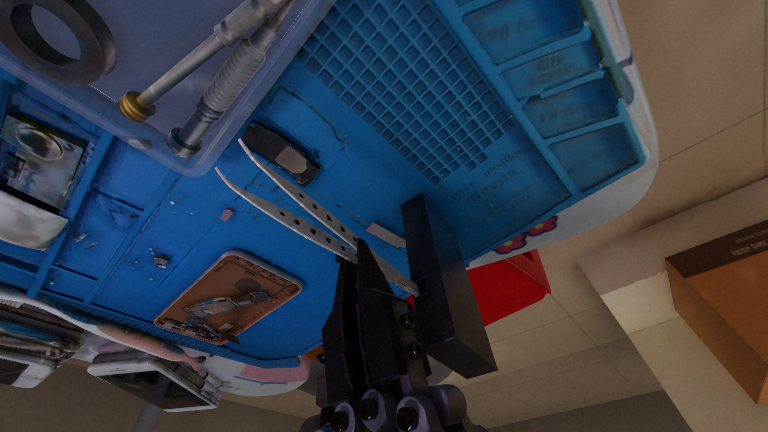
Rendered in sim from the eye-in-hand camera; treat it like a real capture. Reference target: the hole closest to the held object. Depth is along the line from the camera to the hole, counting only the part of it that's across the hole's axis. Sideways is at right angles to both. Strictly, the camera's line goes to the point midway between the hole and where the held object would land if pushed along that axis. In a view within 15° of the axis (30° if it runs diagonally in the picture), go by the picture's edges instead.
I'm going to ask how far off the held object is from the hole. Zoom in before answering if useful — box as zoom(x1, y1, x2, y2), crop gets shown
zoom(370, 240, 470, 340)
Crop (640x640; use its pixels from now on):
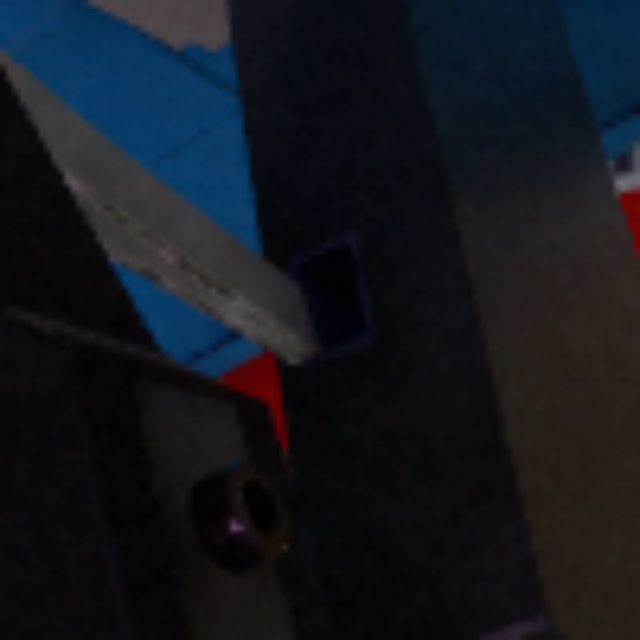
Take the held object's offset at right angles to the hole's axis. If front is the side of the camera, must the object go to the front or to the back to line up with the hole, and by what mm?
To the back, 1.9 mm.
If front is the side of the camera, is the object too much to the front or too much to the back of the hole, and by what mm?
Too much to the front, 1.9 mm.
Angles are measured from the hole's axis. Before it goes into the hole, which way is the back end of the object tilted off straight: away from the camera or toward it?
The back end is tilted 5° away from the camera.
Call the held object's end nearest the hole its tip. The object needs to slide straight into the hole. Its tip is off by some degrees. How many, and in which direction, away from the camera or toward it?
5 degrees, toward the camera.
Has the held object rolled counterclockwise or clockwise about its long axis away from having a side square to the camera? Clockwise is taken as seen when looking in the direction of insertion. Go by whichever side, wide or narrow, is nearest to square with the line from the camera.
clockwise
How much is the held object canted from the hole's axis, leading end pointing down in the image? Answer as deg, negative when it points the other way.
-4
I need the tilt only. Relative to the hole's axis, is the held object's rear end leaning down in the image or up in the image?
down
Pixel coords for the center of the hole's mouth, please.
(330, 298)
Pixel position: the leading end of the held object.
(295, 324)
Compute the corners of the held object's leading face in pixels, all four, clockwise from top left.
(272, 300), (298, 281), (320, 350), (292, 369)
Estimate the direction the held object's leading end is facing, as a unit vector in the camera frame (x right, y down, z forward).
[0.67, 0.55, 0.50]
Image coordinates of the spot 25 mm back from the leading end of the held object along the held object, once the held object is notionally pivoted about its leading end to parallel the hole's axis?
(123, 181)
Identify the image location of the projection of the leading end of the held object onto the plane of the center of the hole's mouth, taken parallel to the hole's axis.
(317, 342)
